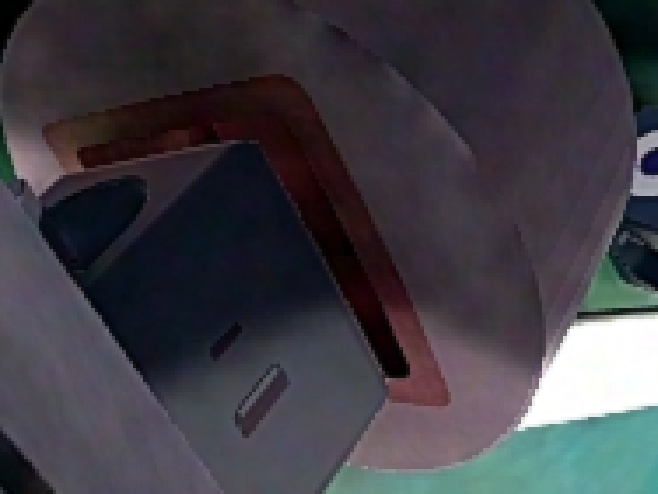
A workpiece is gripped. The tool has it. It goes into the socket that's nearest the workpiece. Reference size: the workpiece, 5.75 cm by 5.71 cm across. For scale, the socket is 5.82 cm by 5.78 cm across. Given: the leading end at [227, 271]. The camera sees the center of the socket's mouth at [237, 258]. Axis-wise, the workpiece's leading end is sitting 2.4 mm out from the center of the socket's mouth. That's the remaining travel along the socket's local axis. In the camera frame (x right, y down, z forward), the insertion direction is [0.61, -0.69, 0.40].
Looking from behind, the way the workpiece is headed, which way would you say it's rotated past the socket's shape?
Counterclockwise.

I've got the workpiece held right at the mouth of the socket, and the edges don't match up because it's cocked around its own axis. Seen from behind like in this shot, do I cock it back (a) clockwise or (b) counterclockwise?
a

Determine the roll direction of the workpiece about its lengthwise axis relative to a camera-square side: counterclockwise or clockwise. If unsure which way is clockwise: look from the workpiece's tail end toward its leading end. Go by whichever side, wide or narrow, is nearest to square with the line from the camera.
Clockwise

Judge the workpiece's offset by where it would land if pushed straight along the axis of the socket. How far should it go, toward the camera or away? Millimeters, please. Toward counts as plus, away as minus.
+2.3 mm

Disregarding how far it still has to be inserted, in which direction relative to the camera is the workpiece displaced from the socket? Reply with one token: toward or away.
away

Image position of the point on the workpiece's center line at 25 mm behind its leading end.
[147, 360]

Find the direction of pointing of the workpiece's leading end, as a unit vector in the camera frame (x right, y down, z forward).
[0.61, -0.67, 0.41]

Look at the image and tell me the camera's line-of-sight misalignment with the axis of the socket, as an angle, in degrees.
57°

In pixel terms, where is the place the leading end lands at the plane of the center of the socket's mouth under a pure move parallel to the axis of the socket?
[234, 263]
